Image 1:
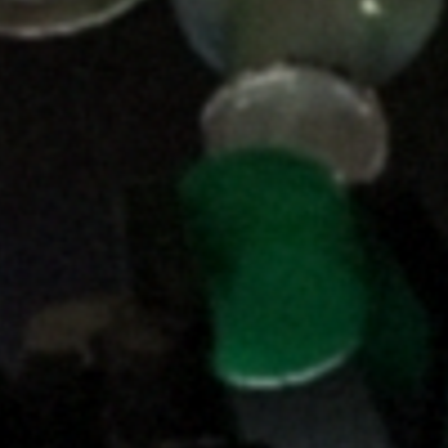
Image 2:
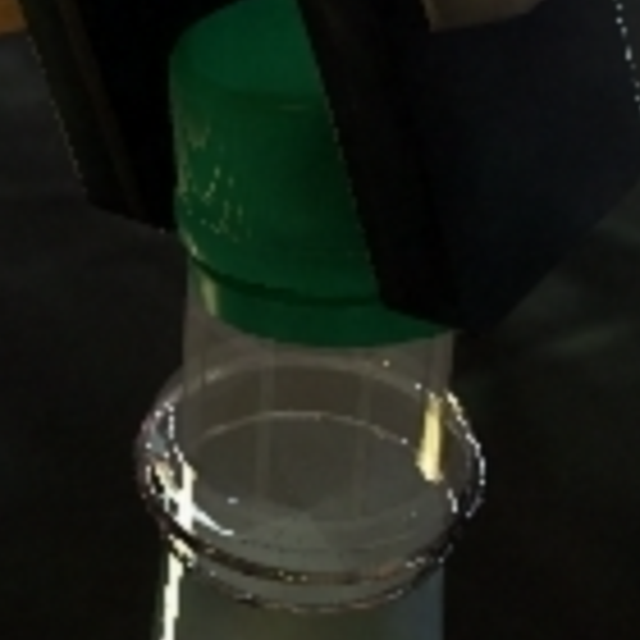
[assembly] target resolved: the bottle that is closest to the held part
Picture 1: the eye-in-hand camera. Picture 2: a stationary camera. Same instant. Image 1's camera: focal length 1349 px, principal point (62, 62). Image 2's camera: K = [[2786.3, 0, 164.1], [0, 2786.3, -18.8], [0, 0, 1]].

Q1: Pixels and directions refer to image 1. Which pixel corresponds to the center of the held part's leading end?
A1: (252, 219)
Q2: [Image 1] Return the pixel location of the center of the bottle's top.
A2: (288, 208)
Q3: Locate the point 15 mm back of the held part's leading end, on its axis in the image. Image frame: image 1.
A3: (270, 298)
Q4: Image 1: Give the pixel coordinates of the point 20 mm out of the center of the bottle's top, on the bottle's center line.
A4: (280, 305)
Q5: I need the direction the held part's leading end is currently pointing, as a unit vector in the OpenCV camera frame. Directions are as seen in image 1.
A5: [-0.02, -0.55, 0.83]
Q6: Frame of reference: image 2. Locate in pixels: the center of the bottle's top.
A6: (320, 285)
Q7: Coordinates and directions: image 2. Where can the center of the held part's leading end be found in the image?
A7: (364, 267)
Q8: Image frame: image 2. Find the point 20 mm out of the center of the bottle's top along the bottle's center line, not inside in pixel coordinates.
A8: (336, 55)
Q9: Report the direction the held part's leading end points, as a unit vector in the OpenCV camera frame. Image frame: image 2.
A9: [0.10, 0.93, 0.34]
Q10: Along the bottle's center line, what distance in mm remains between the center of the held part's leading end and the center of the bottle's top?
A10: 4 mm
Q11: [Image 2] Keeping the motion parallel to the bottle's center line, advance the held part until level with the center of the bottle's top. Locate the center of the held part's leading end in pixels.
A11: (360, 317)
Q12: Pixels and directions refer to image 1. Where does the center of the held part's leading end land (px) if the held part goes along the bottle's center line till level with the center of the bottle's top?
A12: (255, 199)
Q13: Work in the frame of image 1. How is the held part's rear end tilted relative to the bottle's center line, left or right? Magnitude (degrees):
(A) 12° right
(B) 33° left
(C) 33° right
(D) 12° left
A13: A
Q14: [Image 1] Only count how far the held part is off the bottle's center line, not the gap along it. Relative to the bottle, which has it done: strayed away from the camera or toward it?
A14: toward
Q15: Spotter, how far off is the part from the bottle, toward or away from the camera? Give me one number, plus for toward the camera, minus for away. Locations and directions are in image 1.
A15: +1 mm
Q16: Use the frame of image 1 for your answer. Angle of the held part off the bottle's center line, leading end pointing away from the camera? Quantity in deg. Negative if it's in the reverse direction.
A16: -2
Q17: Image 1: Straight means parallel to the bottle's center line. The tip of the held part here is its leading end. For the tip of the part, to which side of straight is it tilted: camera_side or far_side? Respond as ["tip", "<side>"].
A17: ["tip", "camera_side"]
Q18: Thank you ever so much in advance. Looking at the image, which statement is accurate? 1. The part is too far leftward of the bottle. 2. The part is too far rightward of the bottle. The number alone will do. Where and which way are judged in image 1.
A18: 1
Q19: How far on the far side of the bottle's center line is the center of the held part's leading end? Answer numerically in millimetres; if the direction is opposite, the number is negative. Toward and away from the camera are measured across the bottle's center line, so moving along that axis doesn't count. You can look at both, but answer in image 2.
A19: -3
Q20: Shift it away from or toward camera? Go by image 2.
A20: Away
